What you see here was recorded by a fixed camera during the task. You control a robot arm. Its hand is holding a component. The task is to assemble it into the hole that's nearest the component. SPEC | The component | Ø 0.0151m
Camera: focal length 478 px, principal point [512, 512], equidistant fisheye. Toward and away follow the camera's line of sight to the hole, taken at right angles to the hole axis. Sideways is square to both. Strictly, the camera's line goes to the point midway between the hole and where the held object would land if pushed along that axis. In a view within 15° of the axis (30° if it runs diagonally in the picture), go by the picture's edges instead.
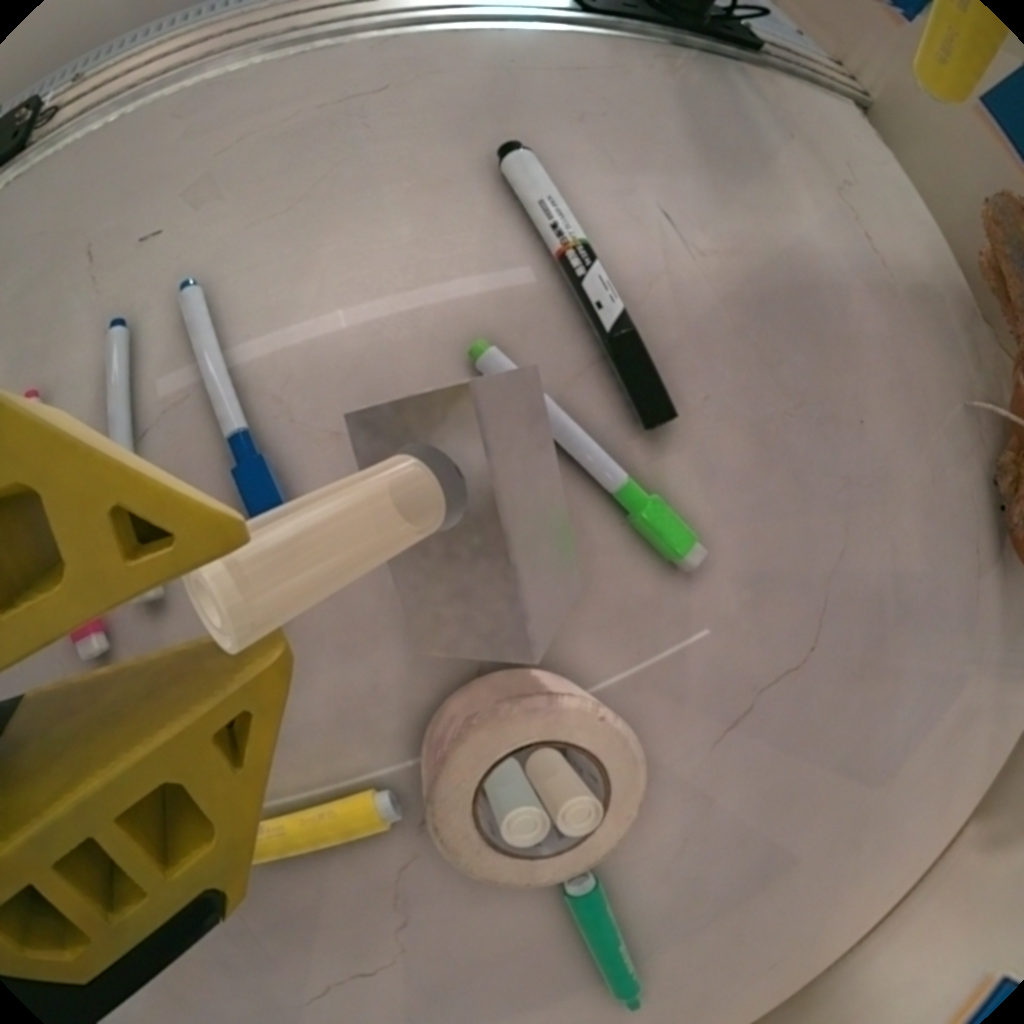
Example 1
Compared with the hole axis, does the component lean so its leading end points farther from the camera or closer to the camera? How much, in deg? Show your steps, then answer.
If it were straight, the component would be seen about 40° from end-on
It's seen about 49° from end-on
Its back end leans 49 - 40 = 9° farther from the camera, so its leading end points closer to the camera
Answer: 9° closer

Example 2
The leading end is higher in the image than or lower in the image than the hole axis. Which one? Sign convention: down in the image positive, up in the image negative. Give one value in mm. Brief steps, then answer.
Leading end at [412, 495], hole at [425, 488]
Gap along the axis ≈ 4.0 mm
Pushed straight in, it lands at [424, 488]
Its miss has a component of 0.6 px up in the image
Scale that way ≈ 5.45 px/mm
Offset = 0.6 / 5.45 = 0.1 mm
Answer: -0.1
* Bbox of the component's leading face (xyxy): [383, 454, 446, 534]
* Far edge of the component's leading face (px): [390, 509]
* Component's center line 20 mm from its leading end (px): [324, 540]
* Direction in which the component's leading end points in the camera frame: [0.53, -0.36, 0.77]
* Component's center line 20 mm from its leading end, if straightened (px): [337, 540]
